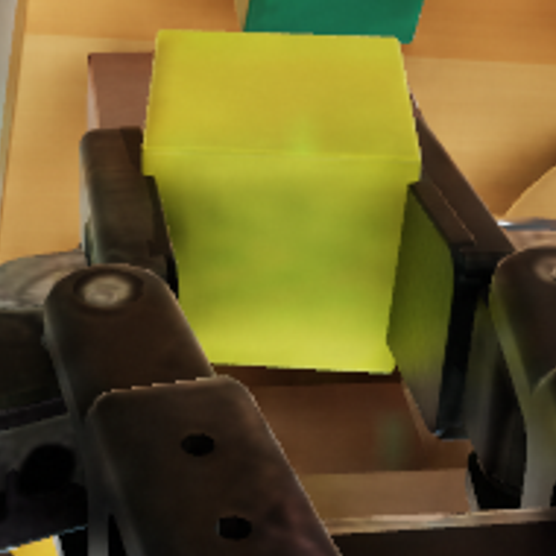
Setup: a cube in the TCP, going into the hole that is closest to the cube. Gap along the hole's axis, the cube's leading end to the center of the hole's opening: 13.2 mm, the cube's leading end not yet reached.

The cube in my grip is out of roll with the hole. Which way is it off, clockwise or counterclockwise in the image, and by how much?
Clockwise, by 9°.
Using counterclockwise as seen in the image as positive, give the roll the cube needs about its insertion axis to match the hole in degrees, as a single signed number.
9
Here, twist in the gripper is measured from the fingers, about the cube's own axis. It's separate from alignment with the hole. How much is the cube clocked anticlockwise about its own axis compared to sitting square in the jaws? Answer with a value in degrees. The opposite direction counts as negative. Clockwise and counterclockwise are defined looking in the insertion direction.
-9
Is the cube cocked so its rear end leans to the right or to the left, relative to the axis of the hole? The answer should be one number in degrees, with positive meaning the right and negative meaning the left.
-1
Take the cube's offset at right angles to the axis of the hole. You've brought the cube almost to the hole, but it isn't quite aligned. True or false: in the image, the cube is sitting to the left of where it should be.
True
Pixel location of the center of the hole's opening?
[319, 378]
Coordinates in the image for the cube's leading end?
[265, 294]
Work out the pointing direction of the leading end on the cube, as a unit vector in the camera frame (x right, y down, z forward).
[0.02, 0.84, 0.54]
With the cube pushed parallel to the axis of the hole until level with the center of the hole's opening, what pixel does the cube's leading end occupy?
[257, 372]
